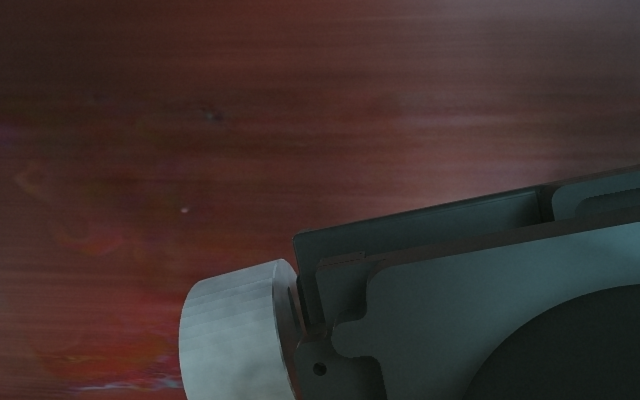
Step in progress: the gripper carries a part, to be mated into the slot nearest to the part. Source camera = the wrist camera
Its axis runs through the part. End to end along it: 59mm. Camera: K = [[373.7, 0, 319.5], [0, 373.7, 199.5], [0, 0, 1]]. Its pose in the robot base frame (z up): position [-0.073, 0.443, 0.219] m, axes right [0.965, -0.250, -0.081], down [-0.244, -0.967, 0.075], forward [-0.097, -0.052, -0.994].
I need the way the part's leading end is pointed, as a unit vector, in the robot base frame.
[-0.99, 0.04, 0.14]
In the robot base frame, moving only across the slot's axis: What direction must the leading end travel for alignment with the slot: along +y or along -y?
-y
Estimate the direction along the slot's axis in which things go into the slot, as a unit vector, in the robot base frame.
[-1.00, -0.03, 0.00]
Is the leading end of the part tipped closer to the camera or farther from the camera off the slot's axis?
closer
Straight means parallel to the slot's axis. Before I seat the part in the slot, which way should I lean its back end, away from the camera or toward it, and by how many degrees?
Toward the camera, by 9 degrees.
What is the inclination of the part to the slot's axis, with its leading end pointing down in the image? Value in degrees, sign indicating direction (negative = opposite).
-1
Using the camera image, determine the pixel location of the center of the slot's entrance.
[299, 332]
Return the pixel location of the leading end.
[302, 316]
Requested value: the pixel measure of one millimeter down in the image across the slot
2.5
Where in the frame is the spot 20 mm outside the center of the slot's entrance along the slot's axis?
[346, 320]
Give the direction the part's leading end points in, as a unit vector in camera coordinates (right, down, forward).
[-0.98, 0.22, -0.04]
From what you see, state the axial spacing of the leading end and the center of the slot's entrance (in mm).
2.8 mm
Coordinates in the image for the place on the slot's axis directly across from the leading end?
[306, 330]
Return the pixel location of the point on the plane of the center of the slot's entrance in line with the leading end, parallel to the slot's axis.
[296, 317]
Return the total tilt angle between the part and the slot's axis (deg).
9°
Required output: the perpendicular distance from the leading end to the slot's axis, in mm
6.0 mm
